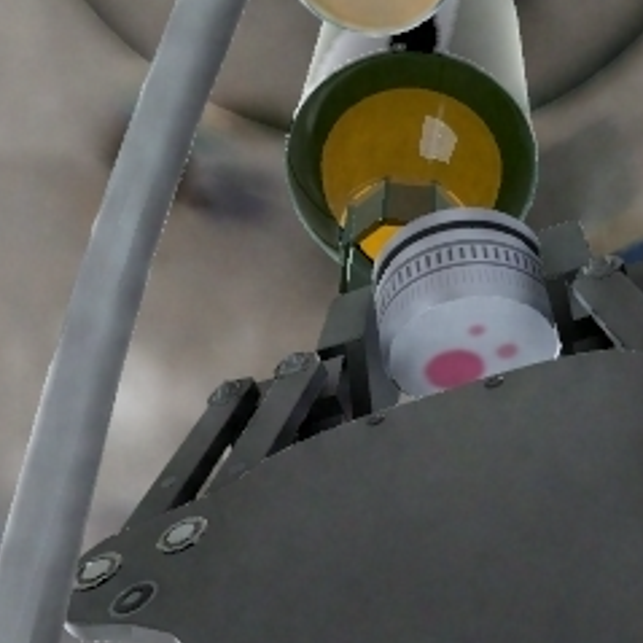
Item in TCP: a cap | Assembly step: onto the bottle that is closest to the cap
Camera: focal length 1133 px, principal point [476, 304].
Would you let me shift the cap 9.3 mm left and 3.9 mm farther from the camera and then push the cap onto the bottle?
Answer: No. Swing the cap's rear end 8° left and 11° closer to the camera, pivoting on its leading end. Then make that move, and slide it straight on.
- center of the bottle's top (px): [404, 275]
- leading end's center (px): [459, 272]
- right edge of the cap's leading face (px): [544, 268]
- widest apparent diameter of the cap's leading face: 173 px
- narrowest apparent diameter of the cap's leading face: 121 px
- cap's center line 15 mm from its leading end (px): [470, 339]
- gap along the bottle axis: 4.0 mm
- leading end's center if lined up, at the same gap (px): [403, 288]
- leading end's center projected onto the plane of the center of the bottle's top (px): [459, 259]
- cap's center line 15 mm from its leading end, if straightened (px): [458, 325]
